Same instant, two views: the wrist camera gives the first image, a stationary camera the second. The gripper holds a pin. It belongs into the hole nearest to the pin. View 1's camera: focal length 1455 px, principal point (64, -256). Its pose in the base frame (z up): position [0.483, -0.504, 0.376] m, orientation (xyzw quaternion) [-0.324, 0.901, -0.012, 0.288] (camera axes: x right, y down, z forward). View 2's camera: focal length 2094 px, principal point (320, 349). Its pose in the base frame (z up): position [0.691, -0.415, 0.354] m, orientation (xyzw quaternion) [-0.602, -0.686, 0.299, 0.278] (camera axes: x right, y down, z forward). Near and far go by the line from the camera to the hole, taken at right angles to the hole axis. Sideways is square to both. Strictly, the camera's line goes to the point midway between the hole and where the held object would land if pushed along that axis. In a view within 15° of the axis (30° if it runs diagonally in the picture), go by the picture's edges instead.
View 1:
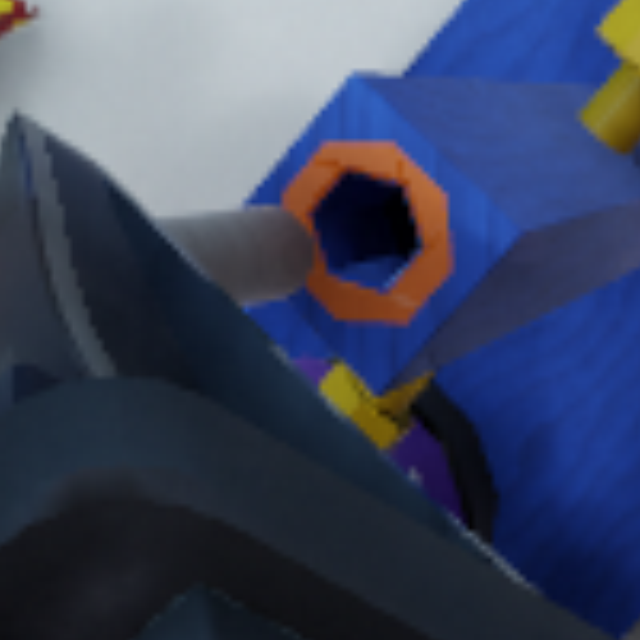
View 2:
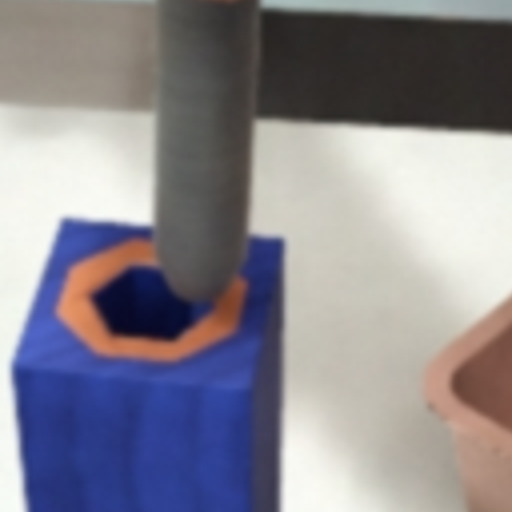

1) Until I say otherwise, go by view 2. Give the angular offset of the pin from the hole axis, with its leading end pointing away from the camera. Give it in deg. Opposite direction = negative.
4

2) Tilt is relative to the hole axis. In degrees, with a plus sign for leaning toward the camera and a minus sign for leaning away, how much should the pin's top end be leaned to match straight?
-4°

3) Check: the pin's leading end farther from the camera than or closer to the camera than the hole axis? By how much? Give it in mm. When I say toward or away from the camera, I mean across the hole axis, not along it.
closer, 5 mm

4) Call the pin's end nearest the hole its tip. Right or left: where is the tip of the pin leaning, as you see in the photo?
left

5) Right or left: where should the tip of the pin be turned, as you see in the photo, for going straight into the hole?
right
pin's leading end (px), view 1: (291, 248)
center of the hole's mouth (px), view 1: (364, 230)
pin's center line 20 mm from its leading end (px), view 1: (206, 262)
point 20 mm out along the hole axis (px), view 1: (300, 243)
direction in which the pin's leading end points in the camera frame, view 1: [0.57, 0.20, 0.79]
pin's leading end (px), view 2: (199, 283)
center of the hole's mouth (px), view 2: (152, 298)
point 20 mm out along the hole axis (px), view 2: (146, 153)
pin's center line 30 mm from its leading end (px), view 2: (206, 60)
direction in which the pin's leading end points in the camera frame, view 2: [-0.06, 0.70, 0.71]
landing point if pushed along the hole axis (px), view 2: (200, 325)
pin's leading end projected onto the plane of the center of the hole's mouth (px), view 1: (310, 244)
